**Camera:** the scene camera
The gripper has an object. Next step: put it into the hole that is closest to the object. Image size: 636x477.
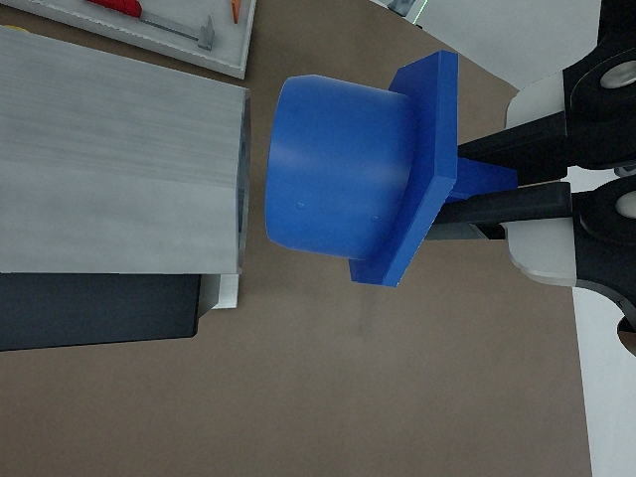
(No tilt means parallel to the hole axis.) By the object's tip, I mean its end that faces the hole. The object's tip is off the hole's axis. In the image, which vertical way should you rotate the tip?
Down
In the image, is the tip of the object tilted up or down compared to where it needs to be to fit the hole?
up
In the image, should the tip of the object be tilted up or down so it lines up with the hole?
down
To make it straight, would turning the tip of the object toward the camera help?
Yes
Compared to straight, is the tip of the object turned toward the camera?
No
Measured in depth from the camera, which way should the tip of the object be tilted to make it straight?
Toward the camera
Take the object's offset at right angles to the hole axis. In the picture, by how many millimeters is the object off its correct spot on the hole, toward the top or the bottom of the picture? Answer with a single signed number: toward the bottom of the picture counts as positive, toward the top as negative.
-8.2 mm
